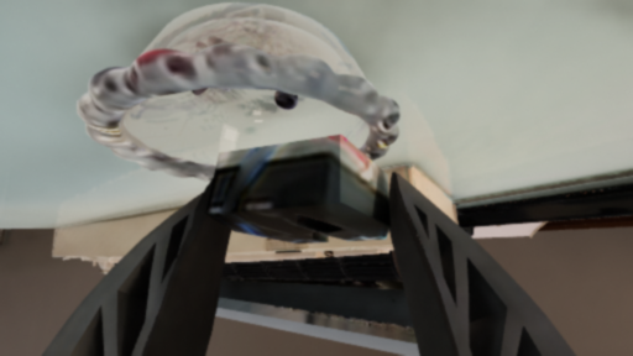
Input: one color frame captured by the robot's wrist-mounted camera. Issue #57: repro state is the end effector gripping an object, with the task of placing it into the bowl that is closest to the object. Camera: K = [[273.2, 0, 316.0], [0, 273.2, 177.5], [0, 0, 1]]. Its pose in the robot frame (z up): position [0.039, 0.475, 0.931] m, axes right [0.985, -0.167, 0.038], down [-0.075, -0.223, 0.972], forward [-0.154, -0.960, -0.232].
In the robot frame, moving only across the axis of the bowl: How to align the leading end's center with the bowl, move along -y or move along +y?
+y
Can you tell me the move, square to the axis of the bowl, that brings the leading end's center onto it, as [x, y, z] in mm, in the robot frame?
[-16.9, 3.9, 0.0]
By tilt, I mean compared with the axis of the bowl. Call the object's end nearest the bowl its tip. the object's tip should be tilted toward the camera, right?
yes
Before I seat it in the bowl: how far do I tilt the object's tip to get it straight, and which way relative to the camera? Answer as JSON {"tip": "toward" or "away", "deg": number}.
{"tip": "toward", "deg": 9}
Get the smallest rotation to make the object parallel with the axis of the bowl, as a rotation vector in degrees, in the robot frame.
[10, 0, 0]
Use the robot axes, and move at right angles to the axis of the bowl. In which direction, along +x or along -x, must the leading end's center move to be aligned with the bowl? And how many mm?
-x, 16.9 mm
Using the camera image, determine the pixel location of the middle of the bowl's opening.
[259, 154]
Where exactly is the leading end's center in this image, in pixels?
[313, 178]
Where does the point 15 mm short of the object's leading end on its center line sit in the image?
[313, 224]
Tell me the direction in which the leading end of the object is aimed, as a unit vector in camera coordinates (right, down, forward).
[0.00, -0.92, 0.39]
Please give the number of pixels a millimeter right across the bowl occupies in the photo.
3.1
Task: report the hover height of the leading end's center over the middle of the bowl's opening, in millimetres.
8.5 mm
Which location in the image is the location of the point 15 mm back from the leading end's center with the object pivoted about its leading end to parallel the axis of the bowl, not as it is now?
[315, 225]
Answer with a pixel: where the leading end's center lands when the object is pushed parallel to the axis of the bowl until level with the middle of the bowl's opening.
[312, 154]
